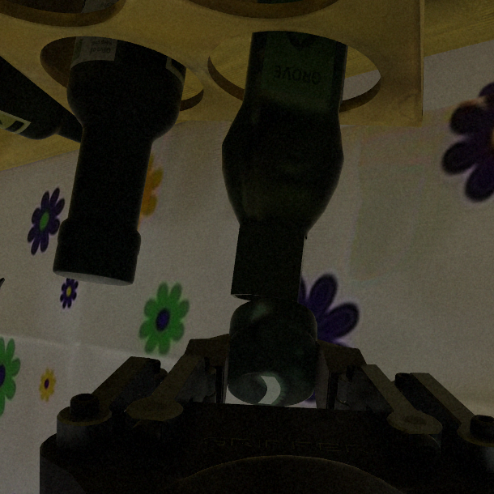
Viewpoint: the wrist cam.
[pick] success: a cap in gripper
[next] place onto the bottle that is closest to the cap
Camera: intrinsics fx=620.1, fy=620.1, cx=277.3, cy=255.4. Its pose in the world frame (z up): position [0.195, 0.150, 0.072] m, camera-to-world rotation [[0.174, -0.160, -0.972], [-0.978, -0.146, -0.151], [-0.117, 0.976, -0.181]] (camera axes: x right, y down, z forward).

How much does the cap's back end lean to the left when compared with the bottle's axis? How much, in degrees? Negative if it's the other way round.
-4
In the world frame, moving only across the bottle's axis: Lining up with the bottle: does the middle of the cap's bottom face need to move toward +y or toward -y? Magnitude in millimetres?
3.9 mm +y
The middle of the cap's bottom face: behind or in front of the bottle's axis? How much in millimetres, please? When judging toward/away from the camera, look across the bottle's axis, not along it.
Can't tell exactly from this view: somewhere between 3.0 mm in front and 11.0 mm behind. A closer look or another angle would help.
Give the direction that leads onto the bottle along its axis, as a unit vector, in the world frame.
[0.00, 0.00, -1.00]
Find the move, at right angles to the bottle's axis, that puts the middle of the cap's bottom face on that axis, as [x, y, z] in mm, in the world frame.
[-1.0, 3.9, 0.0]
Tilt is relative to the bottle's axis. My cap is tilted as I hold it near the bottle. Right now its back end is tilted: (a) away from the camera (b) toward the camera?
b
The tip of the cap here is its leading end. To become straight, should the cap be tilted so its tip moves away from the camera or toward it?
It should be tilted so its tip moves toward the camera.
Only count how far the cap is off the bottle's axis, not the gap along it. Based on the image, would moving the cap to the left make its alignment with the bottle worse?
No
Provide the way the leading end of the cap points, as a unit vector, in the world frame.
[-0.45, 0.00, -0.89]
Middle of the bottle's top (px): x=265, y=299
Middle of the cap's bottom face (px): x=273, y=318
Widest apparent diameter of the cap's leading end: 84 px
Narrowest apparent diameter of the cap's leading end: 44 px
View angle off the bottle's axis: 84 degrees
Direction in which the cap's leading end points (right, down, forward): [0.03, -0.80, 0.60]
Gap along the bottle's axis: 6.6 mm
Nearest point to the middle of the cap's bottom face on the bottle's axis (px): x=263, y=317
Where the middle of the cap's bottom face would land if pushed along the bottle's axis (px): x=275, y=300
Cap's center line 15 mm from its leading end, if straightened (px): x=268, y=359
